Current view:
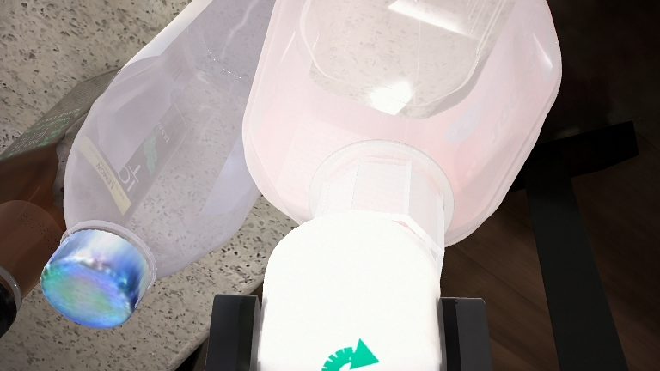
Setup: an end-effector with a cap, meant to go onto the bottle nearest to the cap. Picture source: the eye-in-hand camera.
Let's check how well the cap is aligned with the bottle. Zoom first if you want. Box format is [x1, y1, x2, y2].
[140, 41, 470, 371]
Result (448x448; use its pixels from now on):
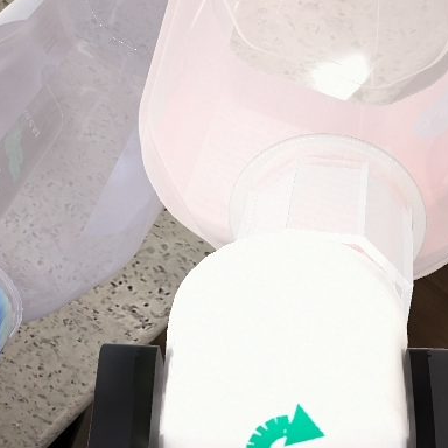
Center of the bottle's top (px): (318, 305)
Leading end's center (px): (287, 328)
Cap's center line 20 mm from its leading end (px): (286, 437)
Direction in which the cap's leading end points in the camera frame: [0.03, -0.54, 0.84]
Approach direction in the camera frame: [0.13, -0.54, 0.83]
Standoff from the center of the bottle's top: 5.6 mm
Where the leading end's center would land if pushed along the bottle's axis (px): (291, 302)
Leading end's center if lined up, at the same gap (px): (315, 331)
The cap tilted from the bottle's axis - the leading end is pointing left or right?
Left
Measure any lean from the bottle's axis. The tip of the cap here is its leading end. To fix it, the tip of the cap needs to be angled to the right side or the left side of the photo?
It needs to be angled to the right side.
